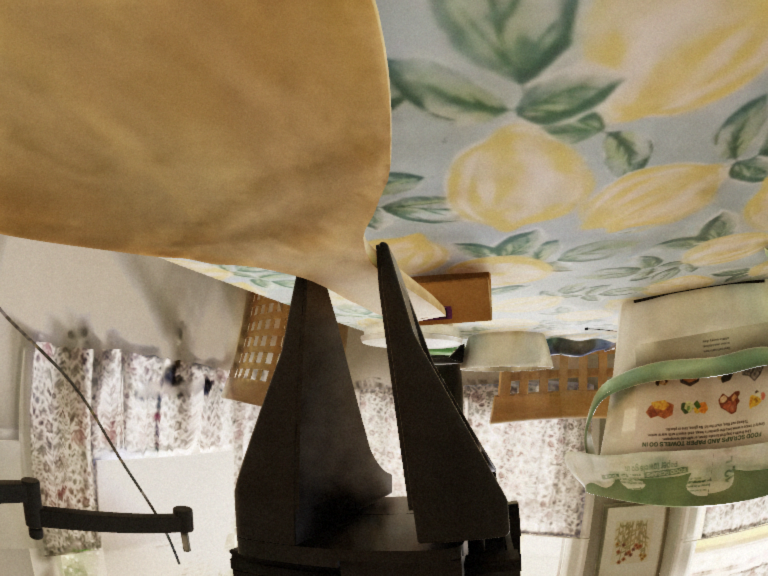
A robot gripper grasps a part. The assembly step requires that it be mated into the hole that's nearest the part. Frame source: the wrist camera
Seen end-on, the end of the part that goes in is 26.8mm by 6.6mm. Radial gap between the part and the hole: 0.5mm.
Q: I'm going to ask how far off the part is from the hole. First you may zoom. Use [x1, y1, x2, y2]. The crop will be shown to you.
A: [370, 260, 470, 360]
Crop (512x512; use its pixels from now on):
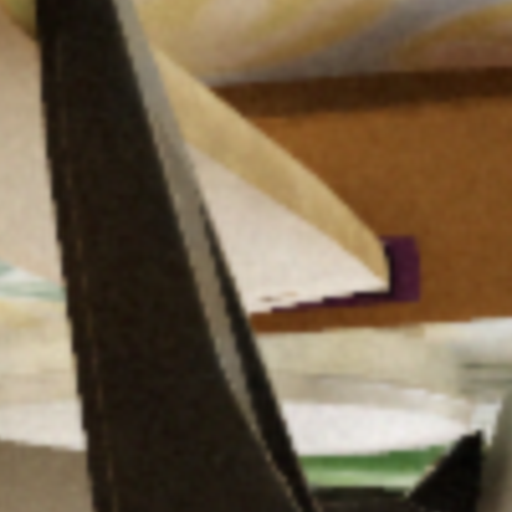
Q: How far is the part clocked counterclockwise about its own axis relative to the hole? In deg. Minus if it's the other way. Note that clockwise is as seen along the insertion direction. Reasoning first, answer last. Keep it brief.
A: Across its leading end, its midline runs from [288, 258] to [297, 306]
Matched to the hole, that would run from [291, 257] to [294, 306]
So it's rolled about 8° counterclockwise
Answer: 8
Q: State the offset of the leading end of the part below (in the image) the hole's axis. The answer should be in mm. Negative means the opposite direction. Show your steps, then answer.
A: Leading end at [293, 282], hole at [292, 275]
Gap along the axis ≈ 7.9 mm
Pushed straight in, it lands at [304, 281]
Its miss has a component of 6.2 px down in the image
Scale that way ≈ 7.47 px/mm
Offset = 6.2 / 7.47 = 0.8 mm
Answer: 0.8
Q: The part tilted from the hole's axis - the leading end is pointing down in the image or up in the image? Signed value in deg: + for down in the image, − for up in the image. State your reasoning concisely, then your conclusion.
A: Leading end at [293, 282]
50 mm back along its center line: [215, 246]
If it were straight, that would be at [199, 287]
The difference has a component of 41.6 px up in the image
At about 9.57 px/mm, that's 41.6 / 9.57 = 4.3 mm
Its rear end leans asin(4.3 / 50) = 5° that way, so its leading end points down in the image
Answer: 5
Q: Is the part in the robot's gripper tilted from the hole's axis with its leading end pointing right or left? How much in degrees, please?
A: left, 2 deg
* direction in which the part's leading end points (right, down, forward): [0.27, 0.15, 0.95]
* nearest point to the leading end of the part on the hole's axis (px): [280, 275]
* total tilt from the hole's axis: 5 deg
